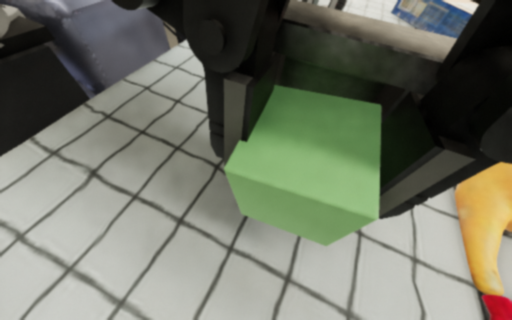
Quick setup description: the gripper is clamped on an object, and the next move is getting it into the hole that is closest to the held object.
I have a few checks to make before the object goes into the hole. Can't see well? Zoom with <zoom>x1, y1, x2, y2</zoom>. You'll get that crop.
<zoom>230, 10, 490, 270</zoom>
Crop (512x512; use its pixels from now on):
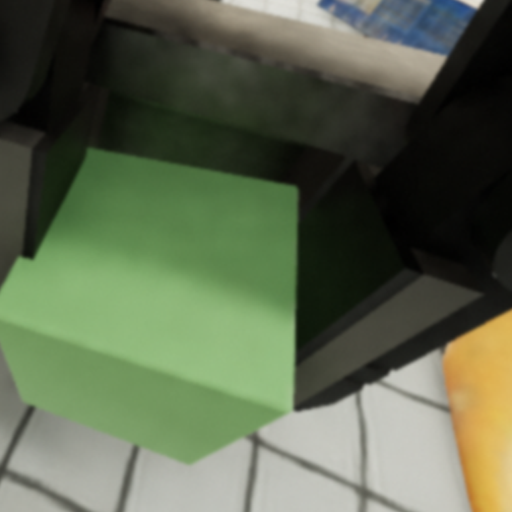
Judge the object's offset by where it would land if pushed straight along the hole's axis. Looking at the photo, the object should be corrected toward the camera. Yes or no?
Yes
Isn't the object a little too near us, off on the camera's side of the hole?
No
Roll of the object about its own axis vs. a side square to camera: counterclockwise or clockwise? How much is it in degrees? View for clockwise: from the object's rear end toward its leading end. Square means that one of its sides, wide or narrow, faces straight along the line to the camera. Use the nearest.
0 degrees
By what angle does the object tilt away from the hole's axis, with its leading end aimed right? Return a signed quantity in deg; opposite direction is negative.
1
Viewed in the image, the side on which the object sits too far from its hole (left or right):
Left
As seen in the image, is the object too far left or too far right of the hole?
Too far left
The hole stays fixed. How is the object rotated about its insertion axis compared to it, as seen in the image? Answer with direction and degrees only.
counterclockwise 7 degrees
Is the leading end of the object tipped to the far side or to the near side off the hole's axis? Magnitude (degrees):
Near side, 4 degrees
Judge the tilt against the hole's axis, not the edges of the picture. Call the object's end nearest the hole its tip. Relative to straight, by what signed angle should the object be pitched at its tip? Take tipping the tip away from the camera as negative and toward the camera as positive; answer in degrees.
-4°
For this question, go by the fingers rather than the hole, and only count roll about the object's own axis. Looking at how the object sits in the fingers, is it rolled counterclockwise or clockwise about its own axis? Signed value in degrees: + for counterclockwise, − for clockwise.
8
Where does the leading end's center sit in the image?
[158, 240]
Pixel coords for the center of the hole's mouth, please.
[167, 218]
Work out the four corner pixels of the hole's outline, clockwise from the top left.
[96, 85], [347, 156], [214, 305], [63, 254]
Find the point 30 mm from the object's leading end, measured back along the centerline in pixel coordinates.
[119, 373]
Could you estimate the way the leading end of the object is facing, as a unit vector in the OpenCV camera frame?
[0.36, -0.79, 0.50]
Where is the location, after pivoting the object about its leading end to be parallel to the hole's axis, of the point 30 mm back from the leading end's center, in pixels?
[124, 369]
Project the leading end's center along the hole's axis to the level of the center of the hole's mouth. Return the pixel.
[160, 232]
